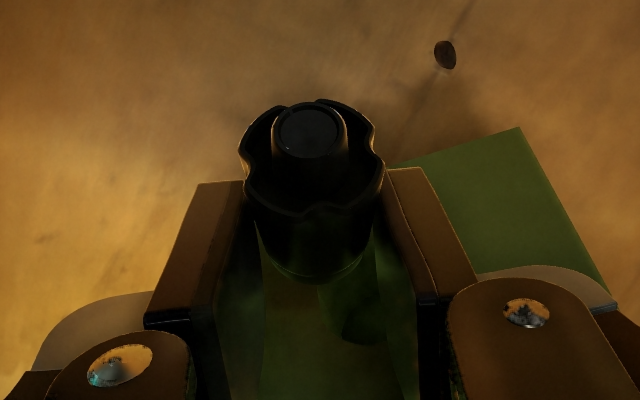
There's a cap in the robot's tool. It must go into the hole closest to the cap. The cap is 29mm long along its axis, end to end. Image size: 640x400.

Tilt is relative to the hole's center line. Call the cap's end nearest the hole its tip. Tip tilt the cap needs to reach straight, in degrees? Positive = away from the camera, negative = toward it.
-14°

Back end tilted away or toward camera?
toward

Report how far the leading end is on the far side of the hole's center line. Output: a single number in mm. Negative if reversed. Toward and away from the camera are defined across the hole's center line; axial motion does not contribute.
3.8

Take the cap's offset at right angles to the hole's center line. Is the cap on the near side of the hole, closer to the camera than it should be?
No

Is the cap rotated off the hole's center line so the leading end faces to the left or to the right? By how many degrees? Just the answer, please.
10° left

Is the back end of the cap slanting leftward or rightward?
It slants rightward.
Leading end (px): (316, 239)
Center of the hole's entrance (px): (375, 288)
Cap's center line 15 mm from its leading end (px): (312, 189)
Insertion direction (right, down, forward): [0.27, 0.62, 0.74]
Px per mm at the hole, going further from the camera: 5.0
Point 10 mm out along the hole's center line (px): (362, 255)
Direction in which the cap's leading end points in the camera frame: [0.03, 0.51, 0.86]
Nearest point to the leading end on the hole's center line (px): (357, 242)
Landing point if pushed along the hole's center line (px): (337, 284)
